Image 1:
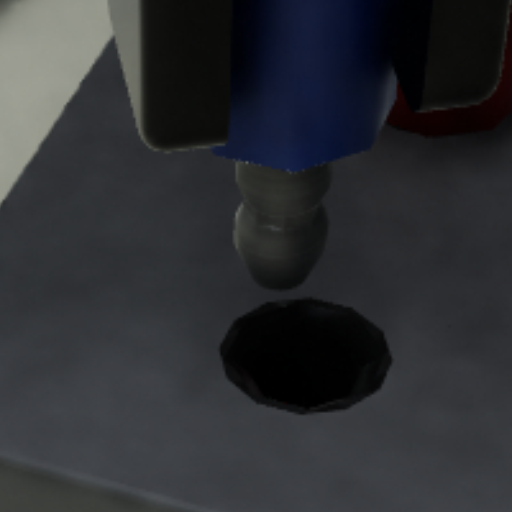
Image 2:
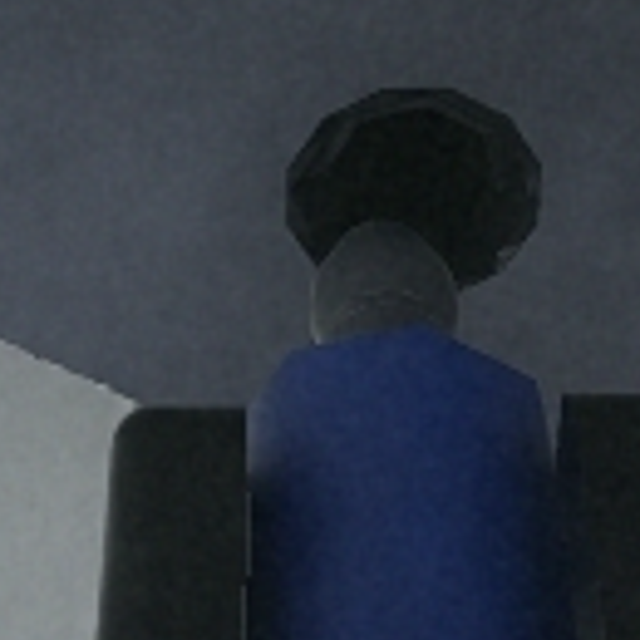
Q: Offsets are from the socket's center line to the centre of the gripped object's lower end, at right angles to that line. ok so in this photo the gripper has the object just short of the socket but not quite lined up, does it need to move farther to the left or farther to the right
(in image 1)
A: farther to the right
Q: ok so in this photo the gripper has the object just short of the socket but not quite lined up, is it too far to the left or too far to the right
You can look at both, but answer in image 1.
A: too far to the left
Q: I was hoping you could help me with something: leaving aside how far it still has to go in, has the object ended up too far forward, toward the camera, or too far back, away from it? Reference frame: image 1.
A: back
